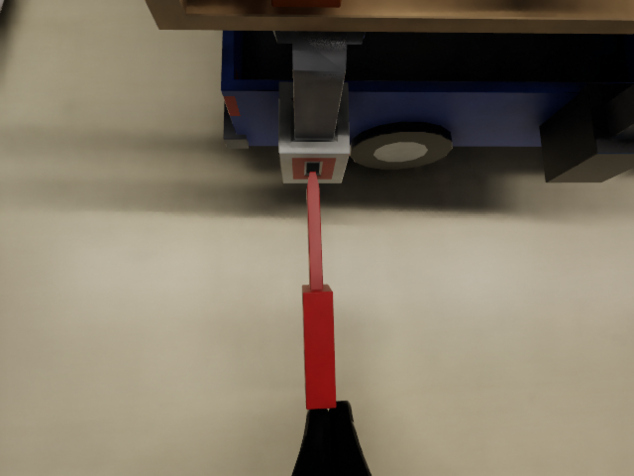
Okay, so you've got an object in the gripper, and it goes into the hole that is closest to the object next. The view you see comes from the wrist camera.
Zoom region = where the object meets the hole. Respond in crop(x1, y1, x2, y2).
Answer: crop(250, 130, 410, 290)
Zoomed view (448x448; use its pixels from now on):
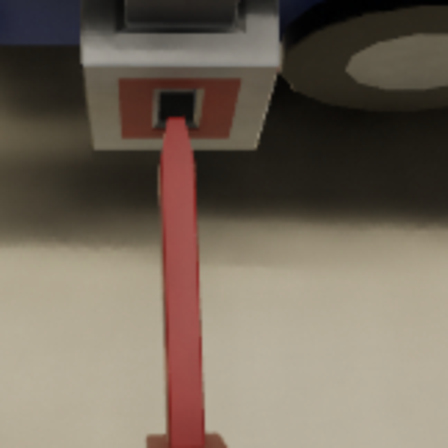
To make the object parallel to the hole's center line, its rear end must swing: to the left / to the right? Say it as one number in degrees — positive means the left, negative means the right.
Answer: 1.4
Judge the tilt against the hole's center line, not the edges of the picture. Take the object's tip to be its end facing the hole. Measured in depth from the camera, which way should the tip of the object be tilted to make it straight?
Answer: Away from the camera
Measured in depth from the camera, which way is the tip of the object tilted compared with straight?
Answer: Toward the camera
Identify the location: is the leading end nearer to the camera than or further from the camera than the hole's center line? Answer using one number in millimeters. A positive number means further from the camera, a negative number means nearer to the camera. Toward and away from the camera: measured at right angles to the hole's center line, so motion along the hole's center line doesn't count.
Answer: -5
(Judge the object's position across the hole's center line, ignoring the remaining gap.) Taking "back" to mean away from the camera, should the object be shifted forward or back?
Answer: back
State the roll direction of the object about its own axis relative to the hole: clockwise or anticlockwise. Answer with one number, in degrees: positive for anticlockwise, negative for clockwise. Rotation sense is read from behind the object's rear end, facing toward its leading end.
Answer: -0.2
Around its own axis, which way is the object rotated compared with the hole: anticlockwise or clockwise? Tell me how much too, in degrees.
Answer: 0.2° clockwise
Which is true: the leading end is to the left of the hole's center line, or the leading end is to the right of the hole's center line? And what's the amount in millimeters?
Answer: 0 mm
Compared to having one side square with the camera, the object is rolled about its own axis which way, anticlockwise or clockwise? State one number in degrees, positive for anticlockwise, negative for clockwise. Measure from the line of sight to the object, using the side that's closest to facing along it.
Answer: -2.6
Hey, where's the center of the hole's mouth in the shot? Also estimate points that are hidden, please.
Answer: (177, 109)
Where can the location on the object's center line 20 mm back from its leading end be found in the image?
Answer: (179, 291)
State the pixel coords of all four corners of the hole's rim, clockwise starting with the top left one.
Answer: (158, 90), (200, 90), (195, 126), (155, 126)
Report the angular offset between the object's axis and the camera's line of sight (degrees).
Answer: 82.6
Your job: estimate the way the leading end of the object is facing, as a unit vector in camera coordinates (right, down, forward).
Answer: [-0.03, -1.00, -0.02]
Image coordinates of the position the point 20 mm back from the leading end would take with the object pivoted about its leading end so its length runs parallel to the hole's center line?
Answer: (175, 289)
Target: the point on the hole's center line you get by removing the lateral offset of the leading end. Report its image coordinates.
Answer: (177, 134)
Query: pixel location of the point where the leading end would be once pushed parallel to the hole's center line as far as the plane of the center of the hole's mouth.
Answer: (174, 93)
